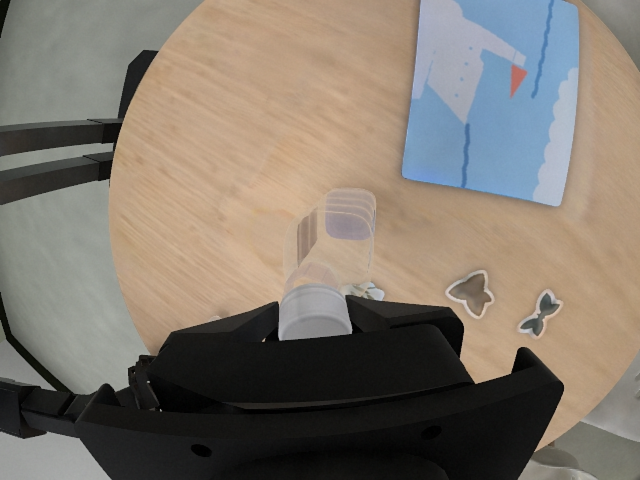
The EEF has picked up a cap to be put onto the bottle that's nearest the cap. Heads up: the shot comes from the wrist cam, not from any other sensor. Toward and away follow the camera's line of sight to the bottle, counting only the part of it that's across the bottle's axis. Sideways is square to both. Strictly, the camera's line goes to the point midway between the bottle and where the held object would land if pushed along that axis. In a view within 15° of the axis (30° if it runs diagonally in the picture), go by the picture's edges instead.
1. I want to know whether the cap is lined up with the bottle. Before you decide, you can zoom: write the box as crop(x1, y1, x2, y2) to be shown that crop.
crop(270, 240, 380, 350)
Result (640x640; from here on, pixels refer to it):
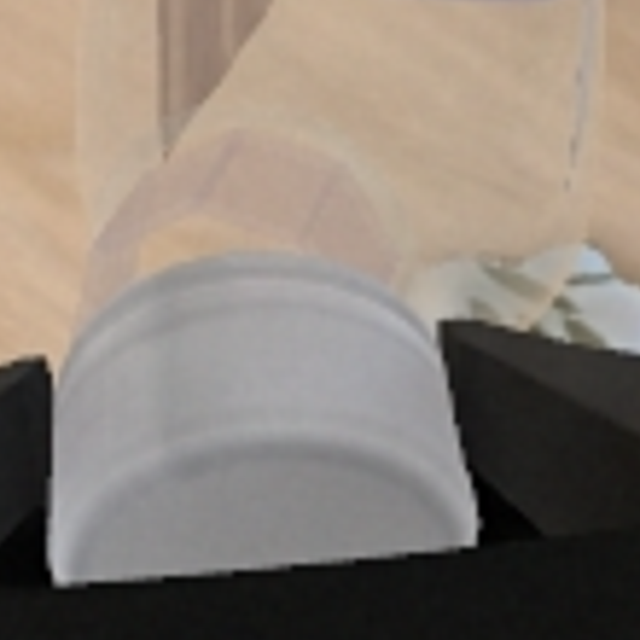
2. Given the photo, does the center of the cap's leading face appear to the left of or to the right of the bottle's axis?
Right
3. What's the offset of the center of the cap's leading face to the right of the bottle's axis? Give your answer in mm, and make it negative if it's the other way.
+4.1
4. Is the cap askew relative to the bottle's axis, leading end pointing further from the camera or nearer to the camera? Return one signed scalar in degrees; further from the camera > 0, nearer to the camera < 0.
-8.1
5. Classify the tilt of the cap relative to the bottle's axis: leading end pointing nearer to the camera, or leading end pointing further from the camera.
Nearer
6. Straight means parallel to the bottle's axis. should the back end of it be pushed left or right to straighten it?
left
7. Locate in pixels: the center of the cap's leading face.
[250, 382]
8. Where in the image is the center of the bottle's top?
[216, 342]
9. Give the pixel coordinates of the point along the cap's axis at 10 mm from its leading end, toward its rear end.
[257, 469]
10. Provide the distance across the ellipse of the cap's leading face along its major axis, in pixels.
375
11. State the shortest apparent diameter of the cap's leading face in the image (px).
266
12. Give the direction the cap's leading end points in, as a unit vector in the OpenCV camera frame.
[-0.08, -0.54, 0.84]
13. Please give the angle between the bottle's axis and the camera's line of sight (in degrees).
31.1
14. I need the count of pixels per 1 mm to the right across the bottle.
11.6
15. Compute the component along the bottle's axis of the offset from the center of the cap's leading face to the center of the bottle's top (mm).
6.0
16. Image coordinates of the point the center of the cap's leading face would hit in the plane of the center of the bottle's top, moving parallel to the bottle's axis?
[265, 348]
